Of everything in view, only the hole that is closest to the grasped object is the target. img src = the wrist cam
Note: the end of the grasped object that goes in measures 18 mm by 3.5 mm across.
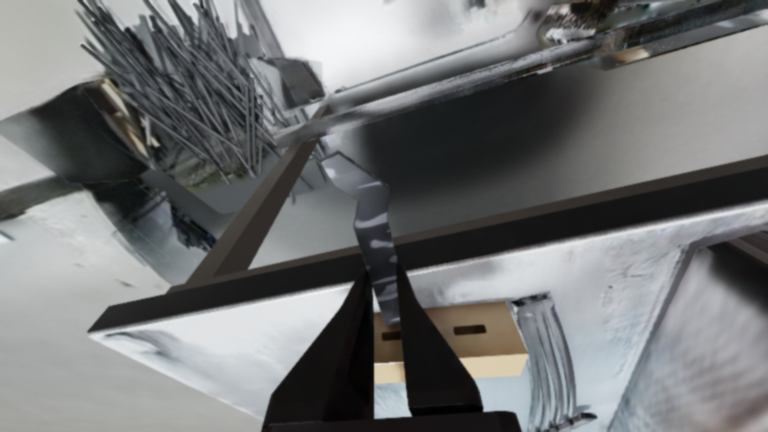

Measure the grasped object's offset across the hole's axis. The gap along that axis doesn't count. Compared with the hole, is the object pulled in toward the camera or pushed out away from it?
Pushed out
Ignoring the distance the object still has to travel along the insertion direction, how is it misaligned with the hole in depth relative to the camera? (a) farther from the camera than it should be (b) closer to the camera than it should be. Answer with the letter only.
a
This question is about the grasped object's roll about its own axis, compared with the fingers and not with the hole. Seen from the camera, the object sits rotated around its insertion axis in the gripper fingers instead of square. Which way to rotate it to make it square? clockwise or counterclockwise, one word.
clockwise
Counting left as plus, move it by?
3 mm
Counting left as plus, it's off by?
-3 mm
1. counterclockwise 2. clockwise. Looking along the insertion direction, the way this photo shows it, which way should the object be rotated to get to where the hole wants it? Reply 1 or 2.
2
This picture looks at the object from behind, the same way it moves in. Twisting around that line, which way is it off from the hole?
Counterclockwise.
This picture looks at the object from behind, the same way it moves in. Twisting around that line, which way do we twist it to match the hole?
Clockwise.
